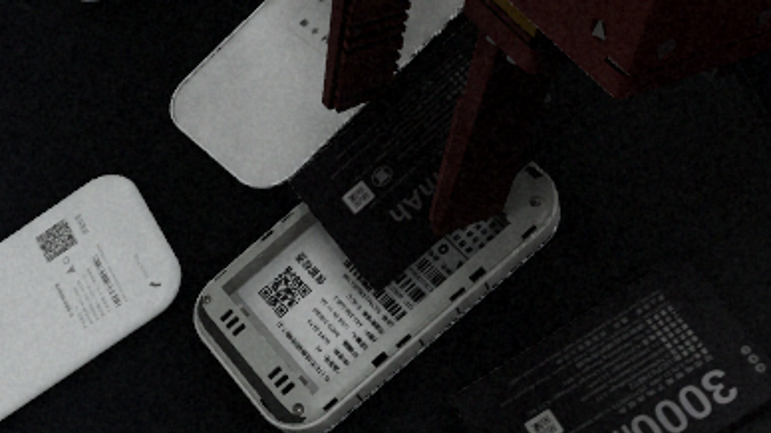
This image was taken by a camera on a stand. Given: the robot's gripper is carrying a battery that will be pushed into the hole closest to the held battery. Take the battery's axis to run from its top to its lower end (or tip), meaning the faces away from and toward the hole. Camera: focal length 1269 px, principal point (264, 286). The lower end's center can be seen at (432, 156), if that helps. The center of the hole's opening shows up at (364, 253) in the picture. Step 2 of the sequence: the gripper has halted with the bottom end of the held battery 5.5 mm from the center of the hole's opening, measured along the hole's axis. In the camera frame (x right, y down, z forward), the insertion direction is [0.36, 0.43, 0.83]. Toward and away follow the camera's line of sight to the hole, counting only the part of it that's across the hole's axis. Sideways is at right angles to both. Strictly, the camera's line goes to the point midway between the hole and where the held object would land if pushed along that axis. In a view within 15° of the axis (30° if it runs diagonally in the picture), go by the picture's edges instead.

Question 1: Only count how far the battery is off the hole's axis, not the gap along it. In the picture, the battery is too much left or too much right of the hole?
Too much right

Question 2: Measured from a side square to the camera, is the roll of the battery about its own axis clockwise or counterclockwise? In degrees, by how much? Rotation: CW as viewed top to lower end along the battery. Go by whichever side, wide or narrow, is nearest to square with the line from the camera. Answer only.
Counterclockwise, 3°

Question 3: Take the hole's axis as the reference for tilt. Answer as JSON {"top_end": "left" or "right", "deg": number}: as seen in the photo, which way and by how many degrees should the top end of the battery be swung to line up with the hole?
{"top_end": "right", "deg": 7}

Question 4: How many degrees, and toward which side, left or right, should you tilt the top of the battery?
7 degrees, right

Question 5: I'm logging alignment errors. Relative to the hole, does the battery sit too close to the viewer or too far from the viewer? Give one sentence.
It sits too far from the viewer.

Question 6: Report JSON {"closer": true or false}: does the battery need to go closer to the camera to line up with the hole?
{"closer": true}

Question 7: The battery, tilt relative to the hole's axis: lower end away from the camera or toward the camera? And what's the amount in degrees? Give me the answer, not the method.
Away, 1°

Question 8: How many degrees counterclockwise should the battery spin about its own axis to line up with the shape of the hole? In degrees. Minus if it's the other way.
5

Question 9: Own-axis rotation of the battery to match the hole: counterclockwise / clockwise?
Counterclockwise

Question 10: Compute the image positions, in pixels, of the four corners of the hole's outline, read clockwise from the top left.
(219, 287), (411, 121), (519, 217), (312, 396)

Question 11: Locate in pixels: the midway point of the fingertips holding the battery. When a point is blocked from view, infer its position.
(409, 153)

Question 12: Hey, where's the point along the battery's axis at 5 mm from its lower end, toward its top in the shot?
(426, 148)

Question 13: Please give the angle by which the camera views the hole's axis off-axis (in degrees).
33°

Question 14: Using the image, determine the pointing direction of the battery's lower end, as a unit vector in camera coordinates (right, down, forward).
[0.46, 0.36, 0.81]

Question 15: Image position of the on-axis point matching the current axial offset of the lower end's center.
(358, 245)

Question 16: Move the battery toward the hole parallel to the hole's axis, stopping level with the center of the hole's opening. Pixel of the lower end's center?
(436, 165)
